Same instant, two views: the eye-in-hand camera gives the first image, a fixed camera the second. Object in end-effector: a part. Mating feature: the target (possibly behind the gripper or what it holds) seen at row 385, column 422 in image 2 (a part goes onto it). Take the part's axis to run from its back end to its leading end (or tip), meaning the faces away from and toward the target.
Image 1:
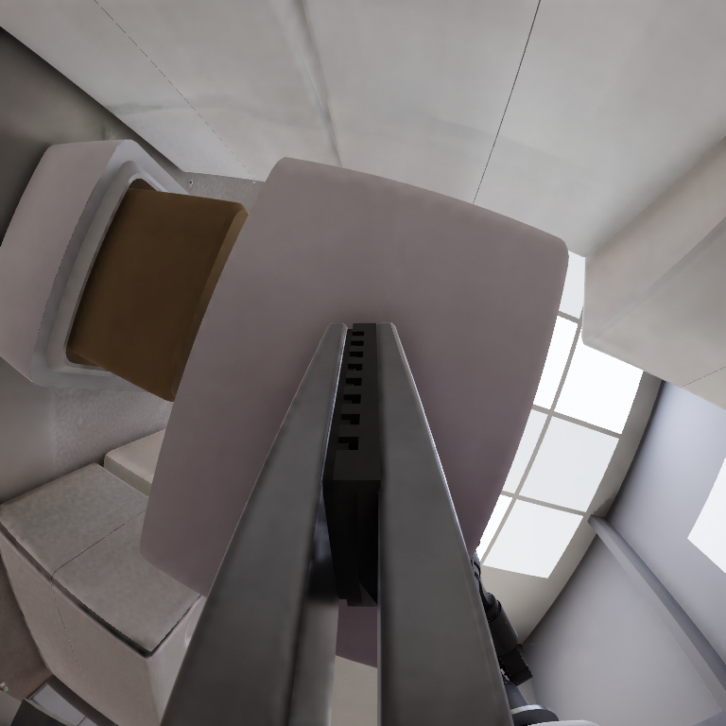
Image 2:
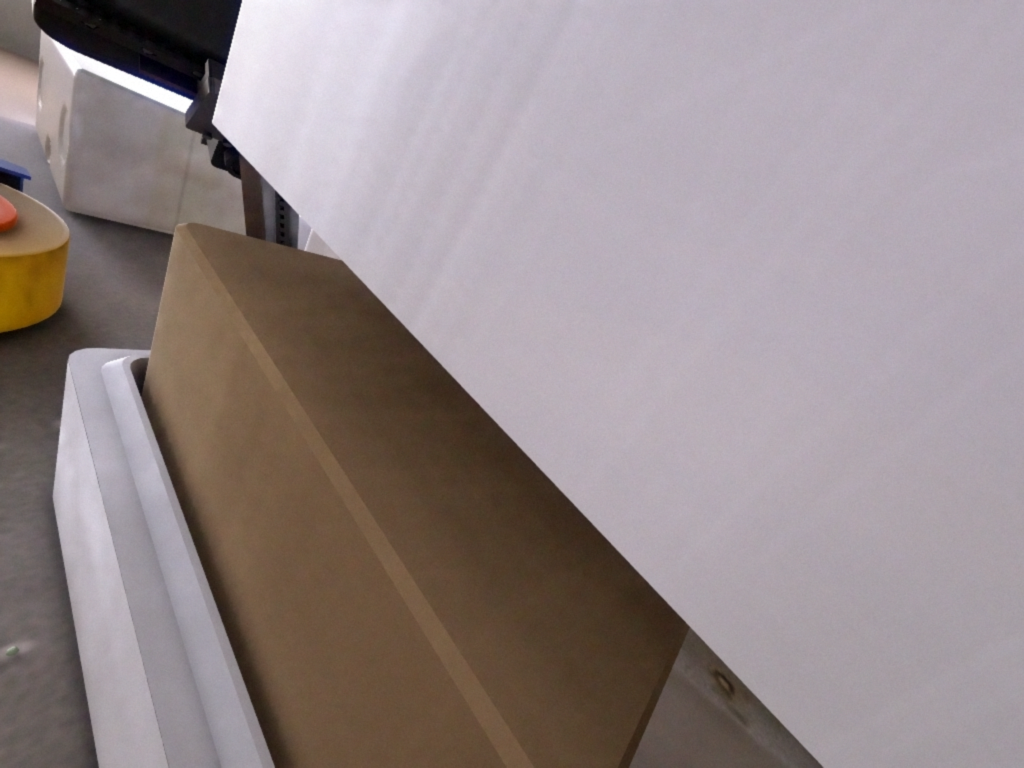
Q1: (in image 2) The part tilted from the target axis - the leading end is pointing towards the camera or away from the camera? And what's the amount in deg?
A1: towards, 1.1°
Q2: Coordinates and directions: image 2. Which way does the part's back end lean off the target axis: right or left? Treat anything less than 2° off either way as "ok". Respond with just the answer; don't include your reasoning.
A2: ok
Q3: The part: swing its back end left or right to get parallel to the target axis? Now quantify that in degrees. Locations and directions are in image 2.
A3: left, 1.0°
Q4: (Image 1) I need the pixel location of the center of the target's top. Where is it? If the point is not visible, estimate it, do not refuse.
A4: [276, 337]
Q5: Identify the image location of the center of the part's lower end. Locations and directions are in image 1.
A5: [305, 383]
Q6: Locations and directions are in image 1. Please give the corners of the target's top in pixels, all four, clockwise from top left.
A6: [240, 199], [327, 309], [296, 400], [164, 401]
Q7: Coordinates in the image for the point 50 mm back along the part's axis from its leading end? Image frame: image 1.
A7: [396, 417]
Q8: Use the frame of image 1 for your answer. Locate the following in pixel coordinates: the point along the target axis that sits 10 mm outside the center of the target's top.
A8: [291, 342]
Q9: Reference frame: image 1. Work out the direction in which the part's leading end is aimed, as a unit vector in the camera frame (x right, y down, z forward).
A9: [-0.93, -0.34, 0.12]
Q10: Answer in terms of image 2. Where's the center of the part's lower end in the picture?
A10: [559, 346]
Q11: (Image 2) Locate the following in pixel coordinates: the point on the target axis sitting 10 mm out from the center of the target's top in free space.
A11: [436, 359]
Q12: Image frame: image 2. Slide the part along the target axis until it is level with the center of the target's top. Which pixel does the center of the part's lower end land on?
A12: [506, 428]
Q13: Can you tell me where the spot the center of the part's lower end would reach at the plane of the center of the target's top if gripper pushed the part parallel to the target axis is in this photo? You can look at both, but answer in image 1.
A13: [252, 363]
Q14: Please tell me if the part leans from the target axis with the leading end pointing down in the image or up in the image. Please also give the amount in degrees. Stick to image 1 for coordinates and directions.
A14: up, 1.5°
